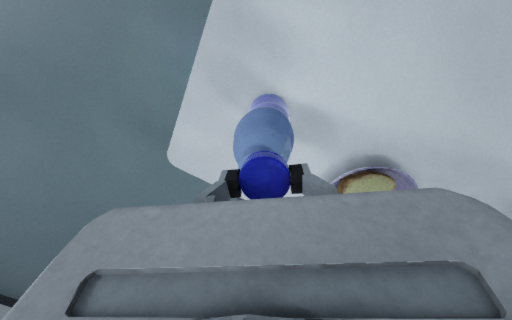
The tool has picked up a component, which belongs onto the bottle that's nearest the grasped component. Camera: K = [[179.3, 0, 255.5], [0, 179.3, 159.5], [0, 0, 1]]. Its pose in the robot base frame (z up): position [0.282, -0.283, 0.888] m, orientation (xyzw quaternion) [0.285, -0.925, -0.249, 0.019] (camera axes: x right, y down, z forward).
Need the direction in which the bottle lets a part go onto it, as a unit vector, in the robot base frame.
[0.00, 0.00, -1.00]
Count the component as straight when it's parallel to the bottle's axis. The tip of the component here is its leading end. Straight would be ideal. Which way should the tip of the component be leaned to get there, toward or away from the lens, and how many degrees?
Toward the lens, 10.6°
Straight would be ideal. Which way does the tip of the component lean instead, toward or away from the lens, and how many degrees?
Away from the lens, 10.6°
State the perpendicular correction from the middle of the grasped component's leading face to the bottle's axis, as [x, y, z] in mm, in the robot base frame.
[5.1, 4.8, 0.0]
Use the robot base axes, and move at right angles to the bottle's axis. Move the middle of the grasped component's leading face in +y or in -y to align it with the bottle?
+y
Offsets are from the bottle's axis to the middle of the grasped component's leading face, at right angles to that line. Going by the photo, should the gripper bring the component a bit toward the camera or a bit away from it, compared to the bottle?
A bit away from the camera, 2 mm.
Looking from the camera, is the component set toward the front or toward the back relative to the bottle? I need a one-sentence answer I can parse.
It is set toward the front.
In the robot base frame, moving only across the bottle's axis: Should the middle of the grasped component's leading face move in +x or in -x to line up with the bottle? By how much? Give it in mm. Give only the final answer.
+x, 5 mm
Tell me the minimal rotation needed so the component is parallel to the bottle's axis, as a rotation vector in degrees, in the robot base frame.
[-10, -5, 0]
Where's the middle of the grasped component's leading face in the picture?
x=264, y=172
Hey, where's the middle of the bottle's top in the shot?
x=257, y=171
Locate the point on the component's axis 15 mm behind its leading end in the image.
x=264, y=179
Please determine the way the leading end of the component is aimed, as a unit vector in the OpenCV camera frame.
[0.08, -0.30, 0.95]
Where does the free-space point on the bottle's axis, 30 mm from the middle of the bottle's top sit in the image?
x=253, y=192
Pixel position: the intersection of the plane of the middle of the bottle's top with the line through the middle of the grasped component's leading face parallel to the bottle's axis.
x=265, y=170
